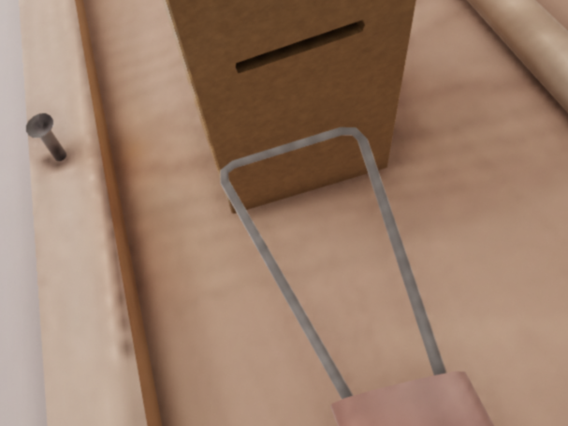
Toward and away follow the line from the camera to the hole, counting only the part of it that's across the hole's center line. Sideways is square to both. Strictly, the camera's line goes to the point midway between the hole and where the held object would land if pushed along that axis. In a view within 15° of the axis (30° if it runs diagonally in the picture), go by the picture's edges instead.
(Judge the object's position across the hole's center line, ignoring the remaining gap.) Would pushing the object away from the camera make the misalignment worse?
No
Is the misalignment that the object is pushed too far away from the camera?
No
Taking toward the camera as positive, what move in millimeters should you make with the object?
-7 mm
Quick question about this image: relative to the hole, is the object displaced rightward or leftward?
It's displaced leftward.
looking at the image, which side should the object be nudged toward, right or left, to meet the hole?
right
